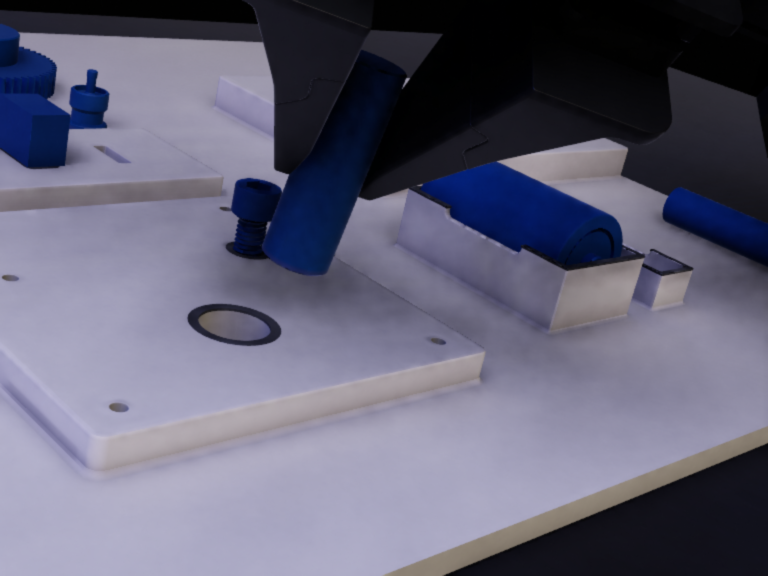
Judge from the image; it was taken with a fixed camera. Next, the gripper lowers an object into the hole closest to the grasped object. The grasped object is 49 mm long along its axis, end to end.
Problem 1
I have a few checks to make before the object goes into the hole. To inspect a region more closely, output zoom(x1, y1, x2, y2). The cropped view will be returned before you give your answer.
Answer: zoom(70, 30, 490, 450)
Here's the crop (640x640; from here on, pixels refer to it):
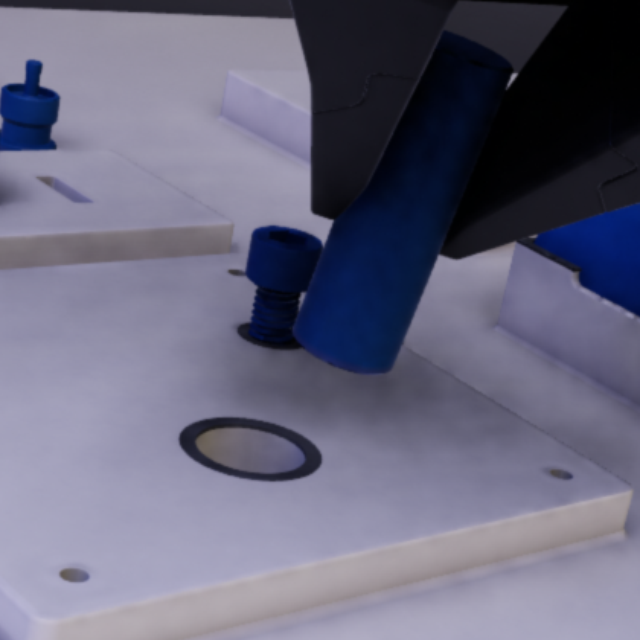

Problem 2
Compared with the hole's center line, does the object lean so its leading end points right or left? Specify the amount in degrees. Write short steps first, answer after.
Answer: Leading end at (341, 350)
30 mm back along its center line: (413, 169)
If it were straight, that would be at (379, 160)
The difference has a component of 35.6 px right
At about 6.94 px/mm, that's 35.6 / 6.94 = 5.1 mm
Its back end leans asin(5.1 / 30) = 10° that way, so its leading end points left
So: Left, 10°

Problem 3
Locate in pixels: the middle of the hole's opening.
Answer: (251, 448)

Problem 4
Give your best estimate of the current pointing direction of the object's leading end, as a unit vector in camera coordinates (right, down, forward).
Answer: [-0.37, 0.87, 0.33]

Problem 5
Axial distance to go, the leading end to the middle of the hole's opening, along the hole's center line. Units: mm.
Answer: 18.8 mm

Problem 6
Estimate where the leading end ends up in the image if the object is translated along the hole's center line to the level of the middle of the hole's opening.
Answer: (320, 462)

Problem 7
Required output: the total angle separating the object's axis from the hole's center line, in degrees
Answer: 10°
